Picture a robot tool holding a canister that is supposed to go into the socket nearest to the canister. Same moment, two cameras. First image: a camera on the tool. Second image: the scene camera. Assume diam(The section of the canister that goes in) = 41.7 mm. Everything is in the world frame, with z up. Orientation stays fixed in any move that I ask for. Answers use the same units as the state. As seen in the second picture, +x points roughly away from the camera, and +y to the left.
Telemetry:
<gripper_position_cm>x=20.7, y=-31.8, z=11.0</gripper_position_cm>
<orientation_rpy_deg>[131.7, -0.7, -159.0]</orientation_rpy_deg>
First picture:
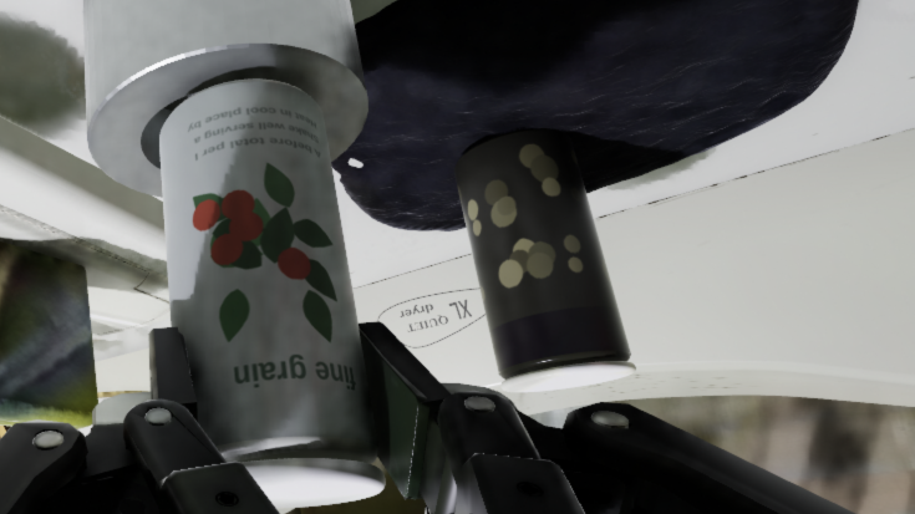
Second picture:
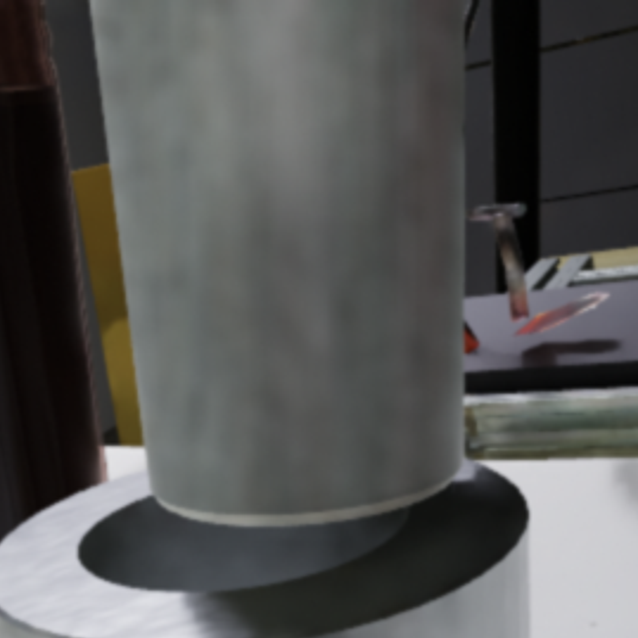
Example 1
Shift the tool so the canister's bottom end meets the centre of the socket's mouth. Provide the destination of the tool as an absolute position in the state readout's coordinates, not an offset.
x=20.6, y=-30.8, z=10.6
